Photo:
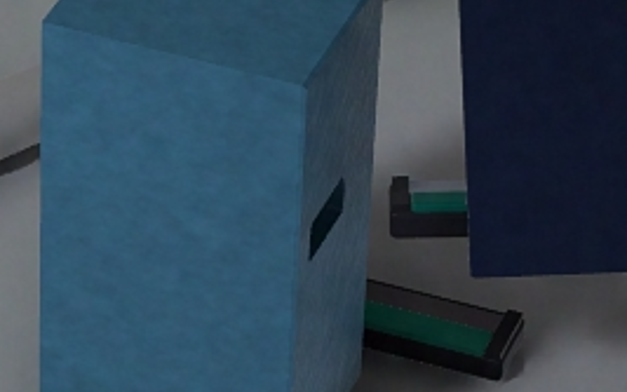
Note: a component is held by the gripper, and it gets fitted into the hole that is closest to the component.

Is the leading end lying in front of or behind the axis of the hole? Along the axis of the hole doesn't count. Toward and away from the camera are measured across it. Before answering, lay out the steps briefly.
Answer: Leading end at (388, 207), hole at (326, 218)
Gap along the axis ≈ 6.5 mm
Pushed straight in, it lands at (339, 195)
Its miss has a component of 6.1 px away from the viewer
Scale that way ≈ 2.1 px/mm
Offset = 6.1 / 2.1 = 2.9 mm
Answer: Behind
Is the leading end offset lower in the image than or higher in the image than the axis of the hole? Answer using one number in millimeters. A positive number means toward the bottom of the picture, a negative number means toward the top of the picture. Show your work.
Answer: Leading end at (388, 207), hole at (326, 218)
Gap along the axis ≈ 6.5 mm
Pushed straight in, it lands at (339, 195)
Its miss has a component of 25.4 px toward the top of the picture
Scale that way ≈ 8.12 px/mm
Offset = 25.4 / 8.12 = 3.1 mm
Answer: -3.1
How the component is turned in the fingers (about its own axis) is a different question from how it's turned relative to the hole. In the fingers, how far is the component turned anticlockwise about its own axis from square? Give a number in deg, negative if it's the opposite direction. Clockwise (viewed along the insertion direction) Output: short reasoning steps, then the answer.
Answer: Across its leading end, its midline runs from (388, 190) to (389, 225)
Square in the fingers, that would run from (388, 192) to (389, 223)
So it's rolled about 14° clockwise
Answer: -14
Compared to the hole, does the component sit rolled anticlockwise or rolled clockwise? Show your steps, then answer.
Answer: Across its leading end, its midline runs from (388, 190) to (389, 225)
Matched to the hole, that would run from (388, 192) to (389, 222)
So it's rolled about 15° clockwise
Answer: Clockwise
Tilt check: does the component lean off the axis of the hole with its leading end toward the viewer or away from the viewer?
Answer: Toward
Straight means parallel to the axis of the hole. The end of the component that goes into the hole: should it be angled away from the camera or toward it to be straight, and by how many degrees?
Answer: Away from the camera, 14°
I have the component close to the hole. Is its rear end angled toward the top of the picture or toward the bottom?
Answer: Top
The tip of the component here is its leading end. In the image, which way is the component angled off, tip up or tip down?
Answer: Tip down
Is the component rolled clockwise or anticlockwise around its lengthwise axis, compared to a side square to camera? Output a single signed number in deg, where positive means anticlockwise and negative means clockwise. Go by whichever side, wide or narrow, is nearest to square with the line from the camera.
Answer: 21
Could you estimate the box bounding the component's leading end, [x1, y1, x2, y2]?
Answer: [388, 178, 389, 238]
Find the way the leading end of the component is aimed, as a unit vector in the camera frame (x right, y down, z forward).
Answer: [-1.00, 0.02, 0.08]
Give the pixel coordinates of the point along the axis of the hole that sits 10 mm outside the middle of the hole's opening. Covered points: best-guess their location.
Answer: (403, 237)
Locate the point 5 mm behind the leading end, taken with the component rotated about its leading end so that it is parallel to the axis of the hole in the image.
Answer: (427, 217)
